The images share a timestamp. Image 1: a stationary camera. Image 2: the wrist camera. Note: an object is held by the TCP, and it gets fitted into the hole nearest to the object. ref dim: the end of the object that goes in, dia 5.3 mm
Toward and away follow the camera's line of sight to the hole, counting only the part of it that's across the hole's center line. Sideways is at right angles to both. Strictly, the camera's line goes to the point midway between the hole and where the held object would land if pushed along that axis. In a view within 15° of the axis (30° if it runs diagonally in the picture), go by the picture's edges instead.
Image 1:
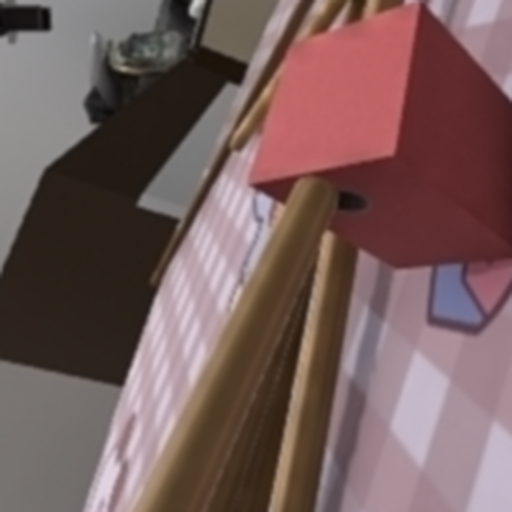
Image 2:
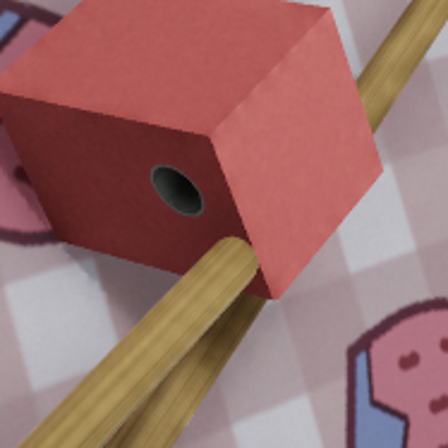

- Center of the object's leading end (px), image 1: [321, 184]
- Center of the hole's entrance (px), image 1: [343, 201]
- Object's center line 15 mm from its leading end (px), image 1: [258, 318]
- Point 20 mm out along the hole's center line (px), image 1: [307, 375]
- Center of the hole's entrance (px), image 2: [177, 190]
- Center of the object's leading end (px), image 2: [241, 253]
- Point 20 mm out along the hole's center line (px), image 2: [56, 320]
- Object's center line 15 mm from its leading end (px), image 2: [160, 339]
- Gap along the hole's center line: 2.3 mm
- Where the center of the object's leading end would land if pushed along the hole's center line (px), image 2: [254, 238]
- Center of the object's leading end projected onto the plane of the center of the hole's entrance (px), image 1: [325, 165]
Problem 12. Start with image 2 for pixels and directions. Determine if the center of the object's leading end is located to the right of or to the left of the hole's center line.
Right
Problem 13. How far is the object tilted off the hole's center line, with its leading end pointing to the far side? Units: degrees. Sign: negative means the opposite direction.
11
